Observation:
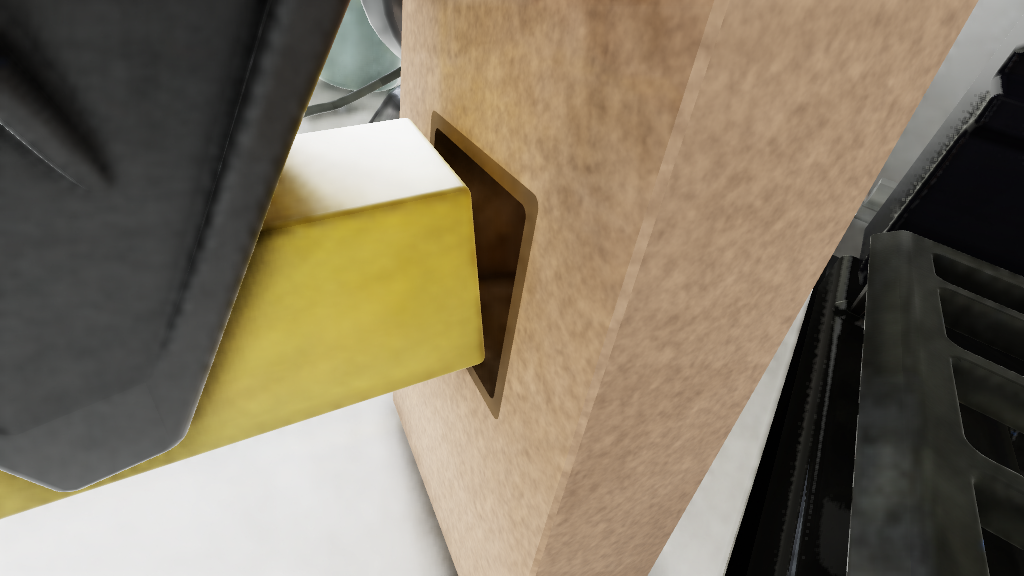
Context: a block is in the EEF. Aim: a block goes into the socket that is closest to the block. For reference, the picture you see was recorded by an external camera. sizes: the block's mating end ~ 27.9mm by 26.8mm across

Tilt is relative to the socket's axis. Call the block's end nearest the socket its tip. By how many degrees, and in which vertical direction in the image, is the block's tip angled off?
8° up
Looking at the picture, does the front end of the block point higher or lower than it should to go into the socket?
higher
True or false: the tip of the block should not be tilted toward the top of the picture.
True
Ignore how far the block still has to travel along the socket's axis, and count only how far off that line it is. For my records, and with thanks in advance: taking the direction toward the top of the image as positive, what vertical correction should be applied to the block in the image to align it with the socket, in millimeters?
-3 mm
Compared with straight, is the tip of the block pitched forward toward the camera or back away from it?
The tip is pitched forward toward the camera.
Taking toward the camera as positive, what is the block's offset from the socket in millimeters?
3 mm
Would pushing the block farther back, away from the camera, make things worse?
No
